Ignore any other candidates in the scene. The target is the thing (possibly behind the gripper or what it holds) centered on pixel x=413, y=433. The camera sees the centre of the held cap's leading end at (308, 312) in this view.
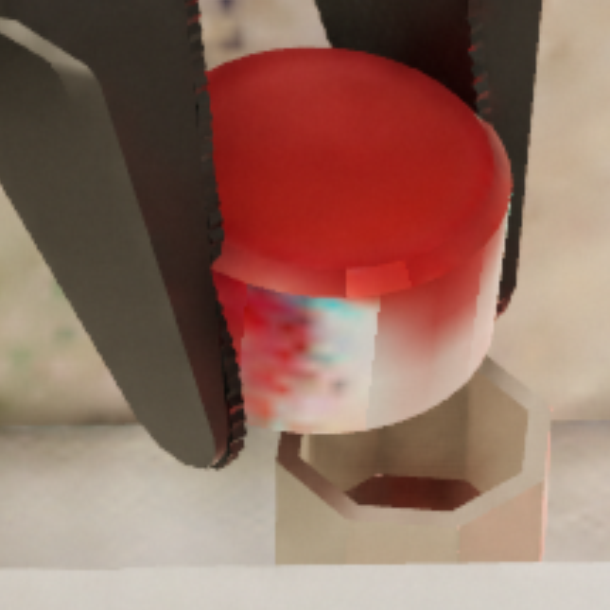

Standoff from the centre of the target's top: 8.4 mm
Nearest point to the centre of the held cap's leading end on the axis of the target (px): (416, 331)
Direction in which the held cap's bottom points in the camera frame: [-0.11, 0.76, 0.63]
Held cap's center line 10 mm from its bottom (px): (319, 190)

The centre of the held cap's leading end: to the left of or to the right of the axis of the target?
Left

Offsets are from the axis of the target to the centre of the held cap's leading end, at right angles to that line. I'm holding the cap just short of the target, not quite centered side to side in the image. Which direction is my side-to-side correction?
Rightward.

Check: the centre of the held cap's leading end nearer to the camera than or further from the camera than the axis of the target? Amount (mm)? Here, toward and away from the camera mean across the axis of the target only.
Further, 1.6 mm

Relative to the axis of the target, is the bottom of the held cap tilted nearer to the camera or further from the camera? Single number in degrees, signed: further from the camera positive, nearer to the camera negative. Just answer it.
2

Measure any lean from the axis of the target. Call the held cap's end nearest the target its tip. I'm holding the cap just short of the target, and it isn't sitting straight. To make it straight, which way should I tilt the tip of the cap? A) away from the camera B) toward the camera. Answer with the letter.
B
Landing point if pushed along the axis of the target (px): (307, 414)
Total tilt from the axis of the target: 4°
